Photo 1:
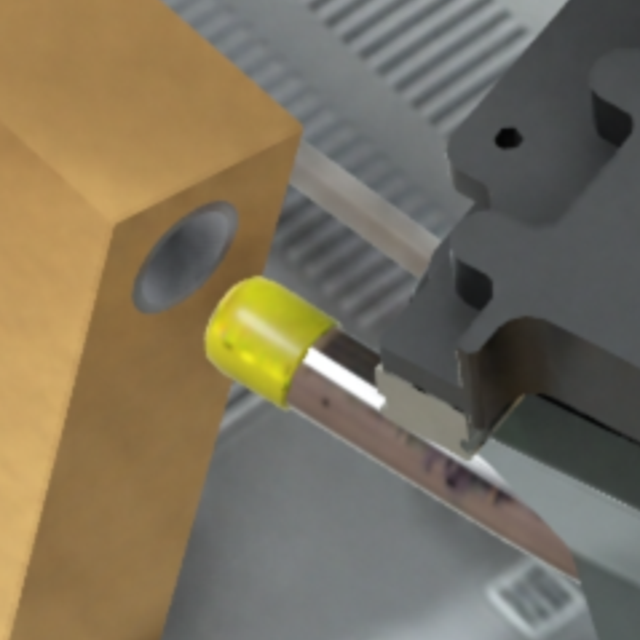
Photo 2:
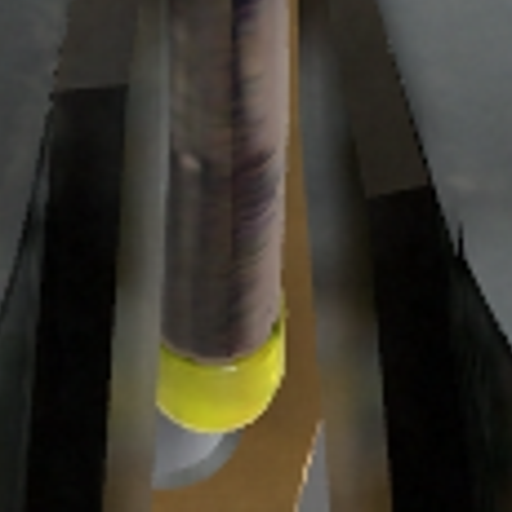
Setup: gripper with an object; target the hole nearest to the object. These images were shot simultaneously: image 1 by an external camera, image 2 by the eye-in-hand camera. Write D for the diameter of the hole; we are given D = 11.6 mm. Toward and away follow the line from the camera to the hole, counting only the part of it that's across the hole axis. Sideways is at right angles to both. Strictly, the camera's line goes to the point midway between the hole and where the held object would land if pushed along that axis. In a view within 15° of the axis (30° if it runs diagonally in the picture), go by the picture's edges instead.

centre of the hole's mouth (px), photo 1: [185, 257]
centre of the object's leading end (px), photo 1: [226, 313]
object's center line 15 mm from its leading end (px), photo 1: [349, 389]
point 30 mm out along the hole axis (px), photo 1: [388, 441]
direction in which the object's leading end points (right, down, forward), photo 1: [-0.80, -0.49, 0.35]
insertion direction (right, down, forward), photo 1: [-0.66, -0.59, 0.46]
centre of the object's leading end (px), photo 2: [212, 378]
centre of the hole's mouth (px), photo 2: [155, 400]
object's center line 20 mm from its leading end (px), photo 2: [214, 236]
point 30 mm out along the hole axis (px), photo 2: [240, 207]
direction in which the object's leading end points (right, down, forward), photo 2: [0.00, 0.70, 0.71]
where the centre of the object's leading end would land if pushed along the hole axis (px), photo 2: [187, 431]
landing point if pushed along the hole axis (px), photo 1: [166, 258]

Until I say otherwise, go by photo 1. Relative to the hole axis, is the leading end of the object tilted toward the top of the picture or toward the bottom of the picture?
down

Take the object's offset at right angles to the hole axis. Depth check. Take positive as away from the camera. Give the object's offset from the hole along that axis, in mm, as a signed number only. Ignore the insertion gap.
-3.2

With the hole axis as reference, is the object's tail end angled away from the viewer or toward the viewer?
away

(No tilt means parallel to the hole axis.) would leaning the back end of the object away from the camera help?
no

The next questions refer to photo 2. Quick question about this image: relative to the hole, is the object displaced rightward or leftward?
It's displaced rightward.

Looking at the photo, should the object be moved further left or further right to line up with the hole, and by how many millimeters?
Further left, 3.2 mm

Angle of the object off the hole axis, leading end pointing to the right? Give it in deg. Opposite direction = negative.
+12
